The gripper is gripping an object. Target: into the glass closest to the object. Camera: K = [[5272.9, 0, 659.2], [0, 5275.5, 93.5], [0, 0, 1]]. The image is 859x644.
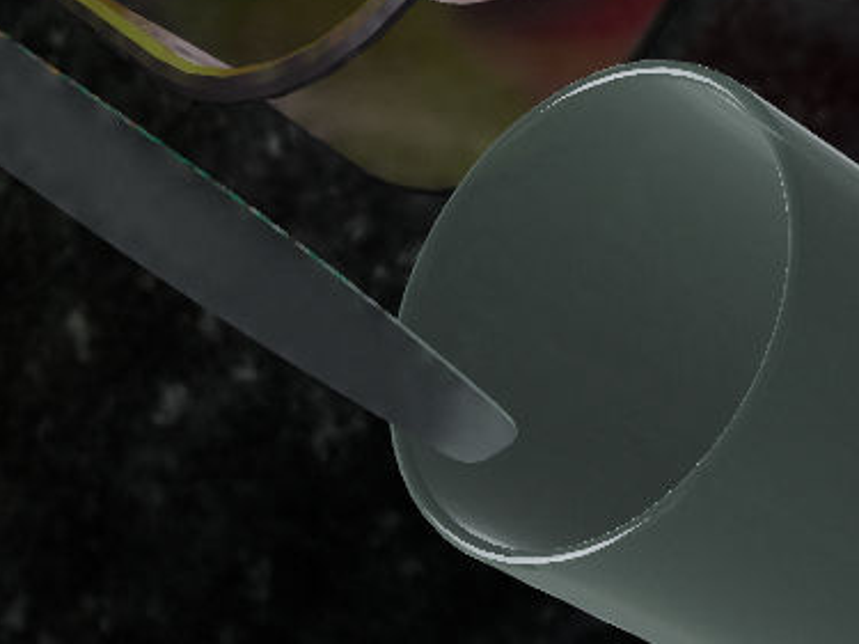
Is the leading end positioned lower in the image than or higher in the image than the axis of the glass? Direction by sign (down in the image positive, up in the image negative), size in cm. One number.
+2.04

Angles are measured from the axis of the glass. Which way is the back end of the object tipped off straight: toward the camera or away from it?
The back end is tipped away from the camera.

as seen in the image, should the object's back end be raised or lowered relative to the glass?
it should be lowered.

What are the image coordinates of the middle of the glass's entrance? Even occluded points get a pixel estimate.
(588, 308)

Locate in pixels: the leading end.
(499, 448)

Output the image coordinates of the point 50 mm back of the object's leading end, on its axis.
(225, 268)

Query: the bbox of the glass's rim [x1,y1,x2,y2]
[399, 75, 786, 549]

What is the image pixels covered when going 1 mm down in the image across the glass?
8.1

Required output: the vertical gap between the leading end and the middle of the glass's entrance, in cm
0.29 cm

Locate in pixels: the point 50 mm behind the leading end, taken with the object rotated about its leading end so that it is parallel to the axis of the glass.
(219, 303)

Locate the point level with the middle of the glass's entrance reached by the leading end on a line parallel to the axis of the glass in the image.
(514, 457)
